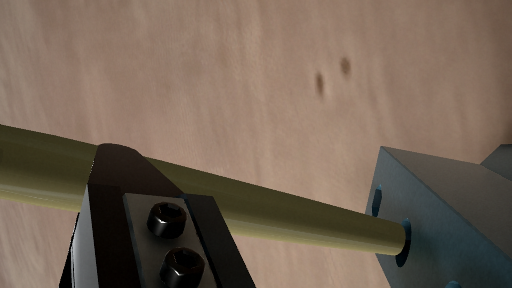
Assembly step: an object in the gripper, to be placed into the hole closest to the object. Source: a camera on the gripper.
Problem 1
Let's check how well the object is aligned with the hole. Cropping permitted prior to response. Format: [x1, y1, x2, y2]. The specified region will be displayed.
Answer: [260, 108, 440, 288]
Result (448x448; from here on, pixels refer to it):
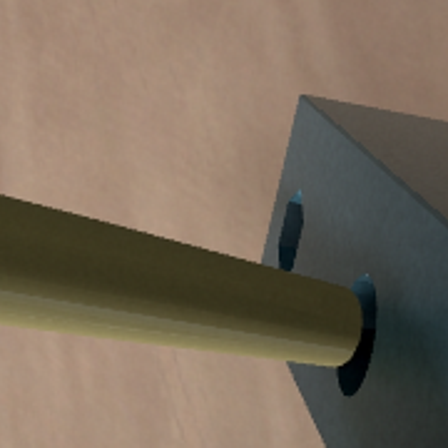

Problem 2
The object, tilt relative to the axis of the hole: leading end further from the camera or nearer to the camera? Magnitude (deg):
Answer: 19.7° further

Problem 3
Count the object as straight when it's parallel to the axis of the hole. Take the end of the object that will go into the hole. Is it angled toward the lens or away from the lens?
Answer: Away from the lens

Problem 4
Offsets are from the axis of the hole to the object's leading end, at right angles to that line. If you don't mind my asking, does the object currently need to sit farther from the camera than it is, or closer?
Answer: closer

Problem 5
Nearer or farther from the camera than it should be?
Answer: farther

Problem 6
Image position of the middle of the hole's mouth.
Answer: (355, 334)

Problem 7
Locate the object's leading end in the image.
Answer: (337, 326)

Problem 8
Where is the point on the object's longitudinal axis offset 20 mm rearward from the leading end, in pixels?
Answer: (172, 293)

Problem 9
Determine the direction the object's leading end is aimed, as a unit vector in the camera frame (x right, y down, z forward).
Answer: [0.92, 0.22, 0.31]

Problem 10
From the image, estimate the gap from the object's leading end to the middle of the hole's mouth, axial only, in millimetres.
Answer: 1.6
